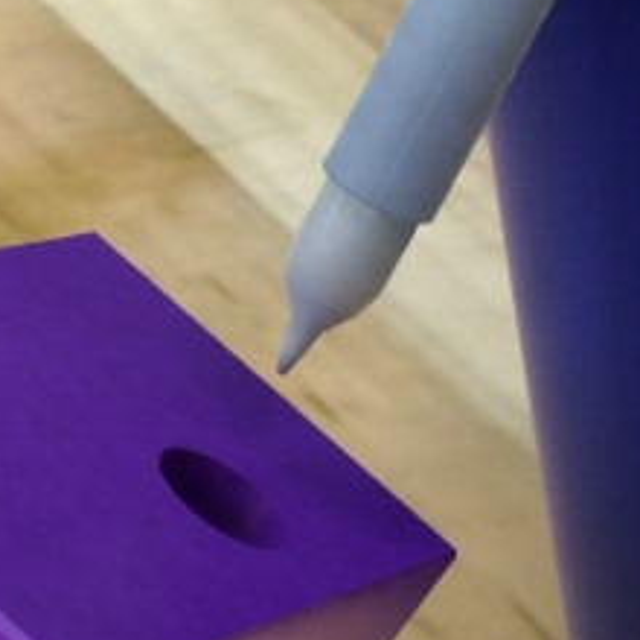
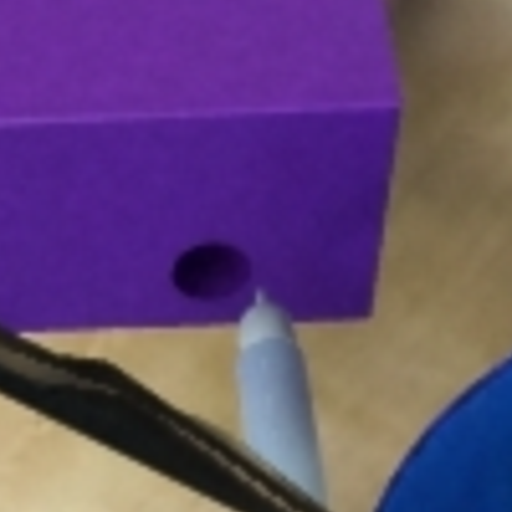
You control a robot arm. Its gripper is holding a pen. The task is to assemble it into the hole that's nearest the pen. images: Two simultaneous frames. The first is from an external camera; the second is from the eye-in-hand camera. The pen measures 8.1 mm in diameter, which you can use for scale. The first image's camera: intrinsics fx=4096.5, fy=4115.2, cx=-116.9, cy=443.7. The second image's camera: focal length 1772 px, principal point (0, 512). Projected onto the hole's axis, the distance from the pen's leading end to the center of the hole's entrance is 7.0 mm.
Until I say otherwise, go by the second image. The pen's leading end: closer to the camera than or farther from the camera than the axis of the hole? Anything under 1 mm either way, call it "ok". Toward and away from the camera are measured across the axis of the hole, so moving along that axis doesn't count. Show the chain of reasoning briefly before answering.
The second image: leading end at (260, 290), hole at (211, 271)
The first image: leading end at (280, 373), hole at (223, 498)
Let g be the gap along the axis, d the offset away from the second image's camera, and s the offset to the right in the second image
s ≈ 5.8 mm
In the second image it looks 2.9 mm out along the axis: 0.7 g + 0.71 d - 0.01 s = 2.9
In the first image it looks 8.9 mm out along the axis: 0.93 g - 0.06 d + 0.37 s = 8.9
Solving: g = 7.1 mm, d = -2.8 mm
So: closer

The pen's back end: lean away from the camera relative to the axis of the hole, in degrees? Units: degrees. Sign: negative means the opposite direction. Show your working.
Leading end at (260, 290)
30 mm back along its center line: (284, 457)
If it were straight, that would be at (282, 481)
The difference has a component of 21.2 px closer to the camera
At about 5.62 px/mm, that's 21.2 / 5.62 = 3.8 mm
Its back end leans asin(3.8 / 30) = 7° that way, so its leading end points farther from the camera
So: -7

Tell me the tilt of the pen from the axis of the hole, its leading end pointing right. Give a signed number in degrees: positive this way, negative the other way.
-1
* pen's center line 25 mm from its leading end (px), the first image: (458, 43)
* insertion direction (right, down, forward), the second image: [0.01, -0.79, 0.61]
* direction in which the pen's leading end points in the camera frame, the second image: [0.02, -0.71, 0.71]
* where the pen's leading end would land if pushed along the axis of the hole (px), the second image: (256, 250)
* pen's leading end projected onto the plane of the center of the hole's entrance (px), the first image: (222, 454)

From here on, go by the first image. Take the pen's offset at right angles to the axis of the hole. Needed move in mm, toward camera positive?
6.2 mm

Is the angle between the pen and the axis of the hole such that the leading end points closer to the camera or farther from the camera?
closer

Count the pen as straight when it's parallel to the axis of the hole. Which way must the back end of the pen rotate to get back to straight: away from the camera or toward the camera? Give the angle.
Toward the camera, 2°

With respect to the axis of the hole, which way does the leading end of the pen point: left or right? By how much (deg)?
right, 7°

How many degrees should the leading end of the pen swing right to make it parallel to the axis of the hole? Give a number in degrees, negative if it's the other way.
-7
